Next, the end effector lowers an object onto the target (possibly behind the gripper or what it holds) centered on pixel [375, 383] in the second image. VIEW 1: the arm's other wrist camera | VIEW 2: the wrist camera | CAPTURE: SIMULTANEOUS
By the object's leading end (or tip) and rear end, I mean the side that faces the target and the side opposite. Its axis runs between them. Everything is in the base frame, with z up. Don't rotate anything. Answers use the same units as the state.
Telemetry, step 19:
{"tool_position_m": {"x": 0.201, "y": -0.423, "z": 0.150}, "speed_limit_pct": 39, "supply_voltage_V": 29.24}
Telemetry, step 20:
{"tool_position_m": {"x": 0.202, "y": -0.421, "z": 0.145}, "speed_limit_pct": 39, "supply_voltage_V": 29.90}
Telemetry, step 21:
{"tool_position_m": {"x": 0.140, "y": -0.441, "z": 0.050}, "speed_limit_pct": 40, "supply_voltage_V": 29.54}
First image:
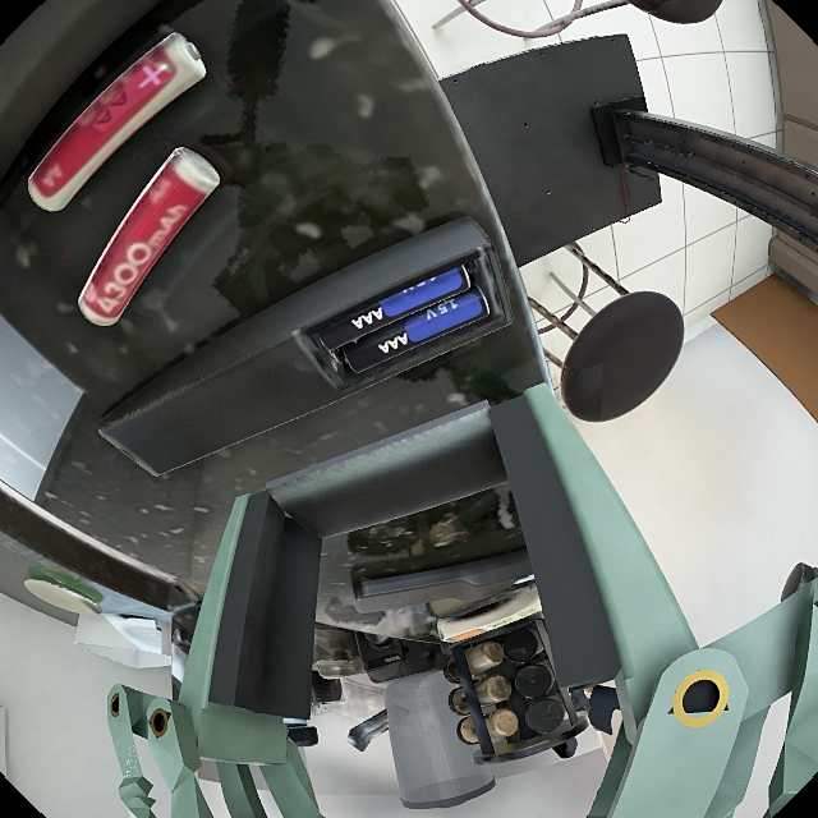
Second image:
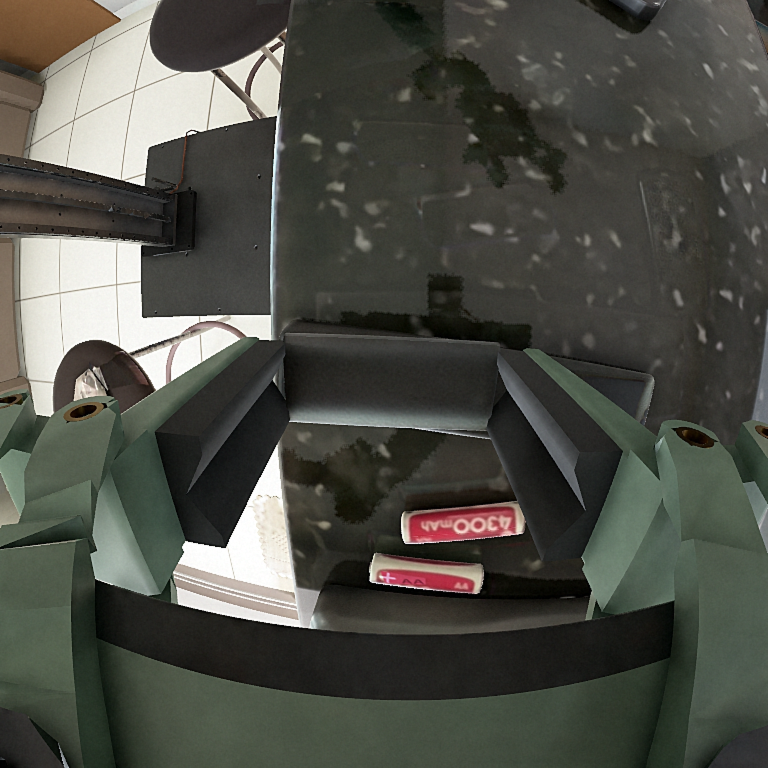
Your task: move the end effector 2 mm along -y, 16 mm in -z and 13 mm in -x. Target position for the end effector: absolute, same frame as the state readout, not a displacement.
{"x": 0.127, "y": -0.443, "z": 0.034}
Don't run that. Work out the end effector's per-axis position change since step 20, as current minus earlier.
{"x": -0.062, "y": -0.020, "z": -0.095}
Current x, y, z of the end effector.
{"x": 0.140, "y": -0.441, "z": 0.050}
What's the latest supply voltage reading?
29.54 V
